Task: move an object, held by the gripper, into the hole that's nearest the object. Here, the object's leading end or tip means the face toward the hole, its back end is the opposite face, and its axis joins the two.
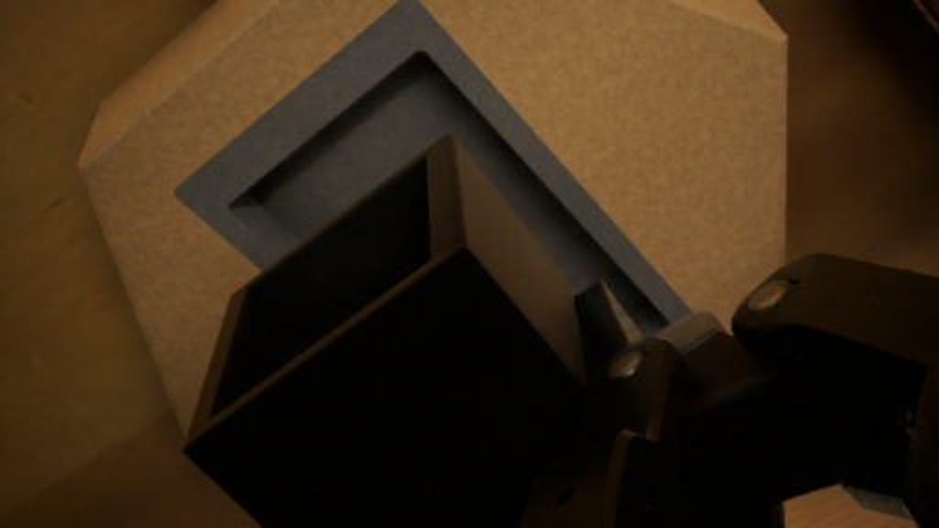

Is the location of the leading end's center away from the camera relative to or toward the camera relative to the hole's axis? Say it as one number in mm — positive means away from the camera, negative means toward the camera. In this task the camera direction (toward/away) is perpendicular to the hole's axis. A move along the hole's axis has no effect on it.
-4
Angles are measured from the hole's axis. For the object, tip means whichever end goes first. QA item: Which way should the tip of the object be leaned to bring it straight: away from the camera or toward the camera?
The tip should be leaned 9° toward the camera.
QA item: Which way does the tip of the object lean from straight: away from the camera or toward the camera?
The tip leans 9° away from the camera.
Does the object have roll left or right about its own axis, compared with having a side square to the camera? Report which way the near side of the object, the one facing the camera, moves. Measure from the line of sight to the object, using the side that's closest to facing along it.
left
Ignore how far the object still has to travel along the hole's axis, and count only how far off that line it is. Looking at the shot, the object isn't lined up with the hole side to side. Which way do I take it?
Left
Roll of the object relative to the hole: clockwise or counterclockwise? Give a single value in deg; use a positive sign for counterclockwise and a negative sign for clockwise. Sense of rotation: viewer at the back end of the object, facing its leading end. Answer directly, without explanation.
-3
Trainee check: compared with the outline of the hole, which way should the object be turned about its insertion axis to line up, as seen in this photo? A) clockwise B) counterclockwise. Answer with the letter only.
B
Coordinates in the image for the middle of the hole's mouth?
(463,271)
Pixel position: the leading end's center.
(489,390)
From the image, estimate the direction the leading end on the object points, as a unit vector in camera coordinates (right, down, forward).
[-0.07, -0.42, 0.90]
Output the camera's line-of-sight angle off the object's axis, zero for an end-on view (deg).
32 degrees
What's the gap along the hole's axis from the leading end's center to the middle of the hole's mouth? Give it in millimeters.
43 mm
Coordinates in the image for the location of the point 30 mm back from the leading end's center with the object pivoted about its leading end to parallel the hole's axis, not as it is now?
(513,523)
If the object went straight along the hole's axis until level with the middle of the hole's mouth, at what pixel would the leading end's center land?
(464,252)
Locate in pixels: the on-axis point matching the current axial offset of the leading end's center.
(488,411)
